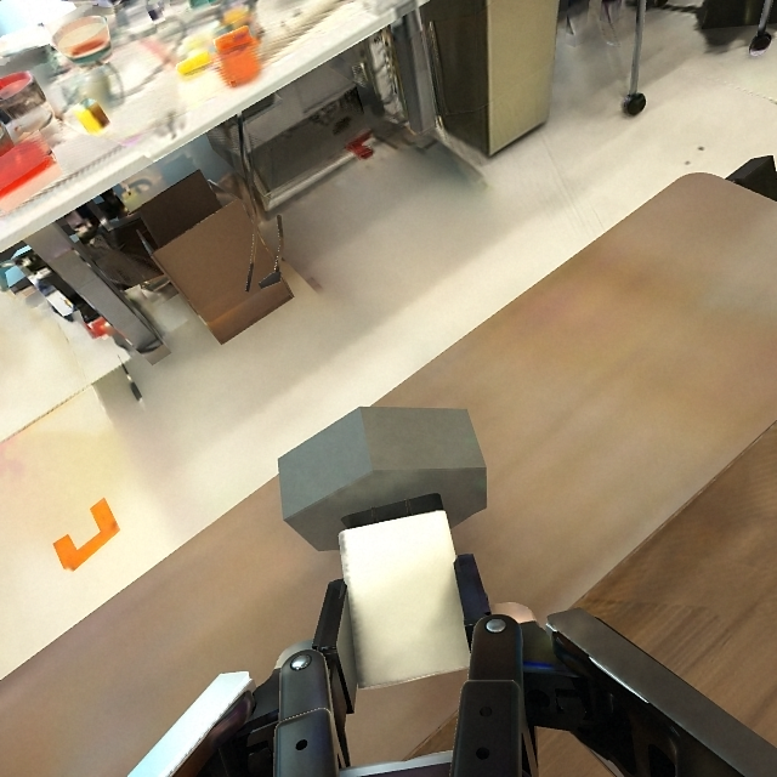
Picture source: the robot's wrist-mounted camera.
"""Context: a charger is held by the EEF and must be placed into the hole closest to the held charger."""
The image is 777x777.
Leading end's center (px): [390, 504]
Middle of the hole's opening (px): [393, 514]
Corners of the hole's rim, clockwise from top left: [338, 517], [439, 491], [444, 511], [352, 535]
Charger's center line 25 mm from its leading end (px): [403, 574]
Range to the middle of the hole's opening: 20.7 cm
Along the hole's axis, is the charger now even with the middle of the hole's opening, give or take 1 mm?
Yes
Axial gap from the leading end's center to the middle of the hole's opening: 0.4 mm
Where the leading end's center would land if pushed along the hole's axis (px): [390, 503]
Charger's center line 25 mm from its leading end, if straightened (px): [405, 573]
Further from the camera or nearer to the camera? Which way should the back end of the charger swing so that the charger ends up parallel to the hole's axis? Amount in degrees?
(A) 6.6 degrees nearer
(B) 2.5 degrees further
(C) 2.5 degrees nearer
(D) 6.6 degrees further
C
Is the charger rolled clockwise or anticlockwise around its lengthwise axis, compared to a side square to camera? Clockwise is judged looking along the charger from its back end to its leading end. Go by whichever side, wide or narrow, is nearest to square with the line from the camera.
Anticlockwise
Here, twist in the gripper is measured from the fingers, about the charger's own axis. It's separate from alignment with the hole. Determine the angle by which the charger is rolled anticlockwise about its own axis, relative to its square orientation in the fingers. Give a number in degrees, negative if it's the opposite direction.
-1.7
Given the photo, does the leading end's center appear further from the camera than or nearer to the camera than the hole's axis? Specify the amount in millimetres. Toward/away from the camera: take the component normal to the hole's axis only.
12.4 mm nearer
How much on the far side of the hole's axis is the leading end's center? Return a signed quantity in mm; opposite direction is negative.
-12.4
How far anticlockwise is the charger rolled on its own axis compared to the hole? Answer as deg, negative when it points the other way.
-1.7
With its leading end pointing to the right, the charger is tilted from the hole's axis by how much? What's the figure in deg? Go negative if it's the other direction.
1.5
